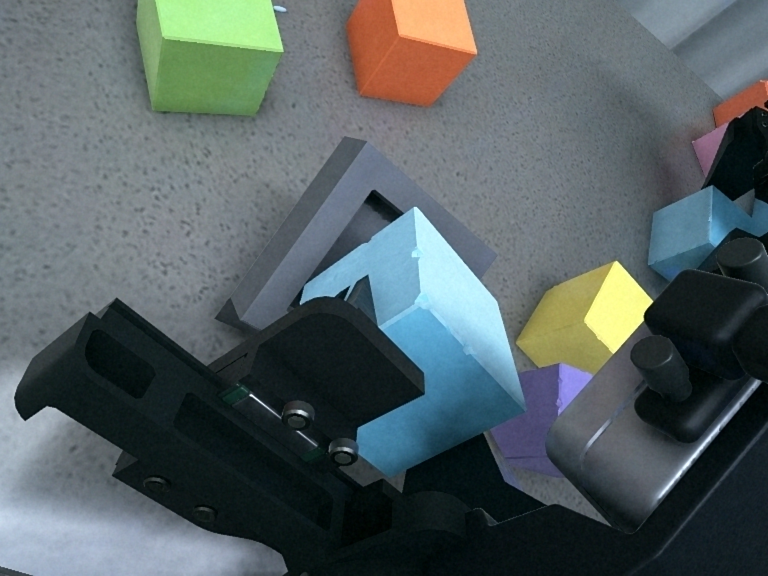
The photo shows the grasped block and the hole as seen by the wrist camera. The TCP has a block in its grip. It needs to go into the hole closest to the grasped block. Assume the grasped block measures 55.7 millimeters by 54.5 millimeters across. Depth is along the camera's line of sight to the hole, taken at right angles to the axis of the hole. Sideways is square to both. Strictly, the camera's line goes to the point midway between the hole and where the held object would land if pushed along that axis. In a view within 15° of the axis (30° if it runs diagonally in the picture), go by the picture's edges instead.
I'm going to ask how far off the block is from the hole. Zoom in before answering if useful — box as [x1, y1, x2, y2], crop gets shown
[270, 90, 600, 420]
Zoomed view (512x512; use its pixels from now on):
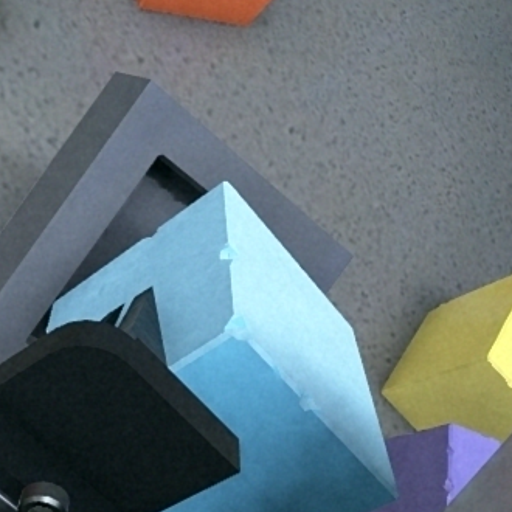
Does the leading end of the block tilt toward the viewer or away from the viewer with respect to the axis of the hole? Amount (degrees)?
away, 8°
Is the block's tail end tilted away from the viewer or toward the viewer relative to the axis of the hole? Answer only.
toward
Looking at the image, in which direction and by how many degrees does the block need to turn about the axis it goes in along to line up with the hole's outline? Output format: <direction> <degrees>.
counterclockwise 9
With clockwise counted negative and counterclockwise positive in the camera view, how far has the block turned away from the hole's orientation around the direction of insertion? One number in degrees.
-9°
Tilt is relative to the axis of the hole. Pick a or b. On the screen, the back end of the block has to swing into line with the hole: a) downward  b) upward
b
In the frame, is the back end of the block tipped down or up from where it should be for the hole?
down
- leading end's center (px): [203, 315]
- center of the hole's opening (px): [173, 304]
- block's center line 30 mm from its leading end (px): [205, 391]
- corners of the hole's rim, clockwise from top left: [160, 152], [305, 270], [184, 435], [24, 342]
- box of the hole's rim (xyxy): [24, 152, 305, 435]
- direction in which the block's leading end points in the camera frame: [0.01, -0.57, 0.82]
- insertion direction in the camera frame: [-0.39, -0.33, 0.86]
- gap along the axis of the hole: 16 mm
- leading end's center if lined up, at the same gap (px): [198, 324]
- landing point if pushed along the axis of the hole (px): [178, 295]
